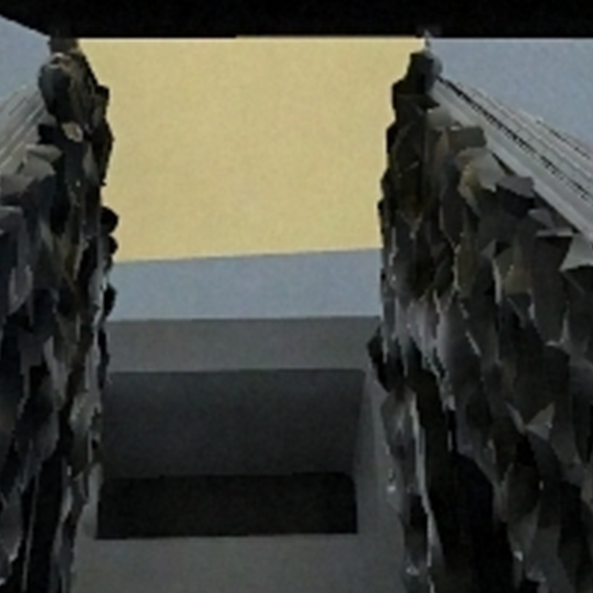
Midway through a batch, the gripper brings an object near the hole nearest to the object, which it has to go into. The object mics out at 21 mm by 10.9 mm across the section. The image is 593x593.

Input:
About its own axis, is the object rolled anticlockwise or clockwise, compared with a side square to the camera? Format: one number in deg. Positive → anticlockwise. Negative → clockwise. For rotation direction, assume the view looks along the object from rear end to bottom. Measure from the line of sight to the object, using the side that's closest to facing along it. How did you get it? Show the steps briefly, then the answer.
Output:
Across its bottom, its midline runs from (84, 199) to (393, 184)
Square to the camera, that would run from (85, 188) to (394, 194)
So it's rolled about 5° anticlockwise
Final answer: +5
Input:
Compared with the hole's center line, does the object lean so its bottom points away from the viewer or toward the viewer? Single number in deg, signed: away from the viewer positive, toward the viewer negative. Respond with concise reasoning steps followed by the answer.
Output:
If it were straight, the object would be seen about 31° from end-on
It's seen about 38° from end-on
Its rear end leans 38 - 31 = 7° away from the viewer, so its bottom points toward the viewer
Final answer: -7
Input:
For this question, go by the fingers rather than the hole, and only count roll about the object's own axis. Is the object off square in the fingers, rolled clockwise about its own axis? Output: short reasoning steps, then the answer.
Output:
Across its bottom, its midline runs from (84, 199) to (393, 184)
Square in the fingers, that would run from (85, 192) to (394, 191)
So it's rolled about 3° anticlockwise
Final answer: No
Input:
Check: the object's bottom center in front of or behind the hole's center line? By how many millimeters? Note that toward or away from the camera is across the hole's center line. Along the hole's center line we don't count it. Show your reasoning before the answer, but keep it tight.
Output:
Bottom at (240, 191), hole at (231, 450)
Gap along the axis ≈ 34.6 mm
Pushed straight in, it lands at (230, 430)
Its miss has a component of 19.5 px away from the viewer
Scale that way ≈ 12.81 px/mm
Offset = 19.5 / 12.81 = 1.5 mm
Final answer: 1.5 mm behind
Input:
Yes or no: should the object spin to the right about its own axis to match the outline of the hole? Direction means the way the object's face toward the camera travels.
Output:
No
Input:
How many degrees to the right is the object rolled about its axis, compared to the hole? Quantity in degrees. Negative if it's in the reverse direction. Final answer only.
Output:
+2
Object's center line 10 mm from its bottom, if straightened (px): (243, 105)
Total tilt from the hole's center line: 7°
